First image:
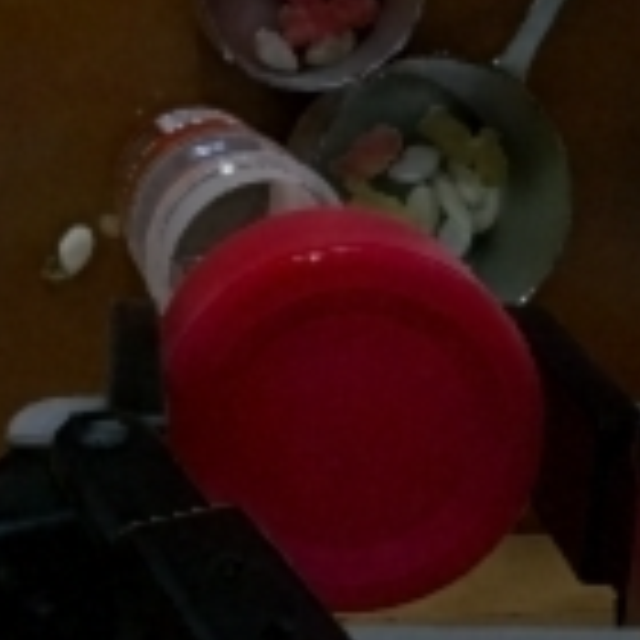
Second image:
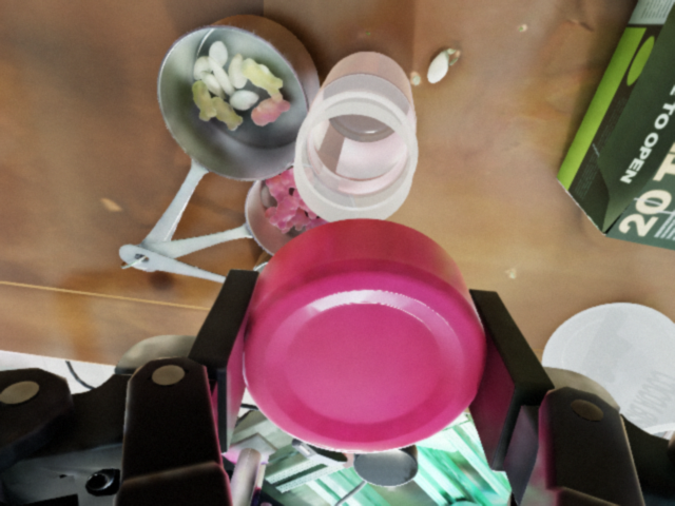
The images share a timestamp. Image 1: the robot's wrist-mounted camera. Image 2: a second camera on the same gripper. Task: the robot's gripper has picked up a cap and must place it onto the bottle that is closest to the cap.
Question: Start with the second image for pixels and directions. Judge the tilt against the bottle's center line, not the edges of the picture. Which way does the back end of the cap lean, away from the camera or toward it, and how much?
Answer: Toward the camera, 3 degrees.
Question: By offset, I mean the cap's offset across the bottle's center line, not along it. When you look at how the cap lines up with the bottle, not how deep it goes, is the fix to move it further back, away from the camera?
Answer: No
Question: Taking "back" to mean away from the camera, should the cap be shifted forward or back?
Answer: forward
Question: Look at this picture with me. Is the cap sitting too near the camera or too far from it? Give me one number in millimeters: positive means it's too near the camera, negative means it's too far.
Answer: -6 mm
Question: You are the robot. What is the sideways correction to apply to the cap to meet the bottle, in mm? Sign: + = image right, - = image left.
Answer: -8 mm
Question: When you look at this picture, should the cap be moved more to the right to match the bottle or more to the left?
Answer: left
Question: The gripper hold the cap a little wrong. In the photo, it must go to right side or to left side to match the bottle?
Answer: Left side
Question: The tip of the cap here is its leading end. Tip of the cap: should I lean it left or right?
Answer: Right.
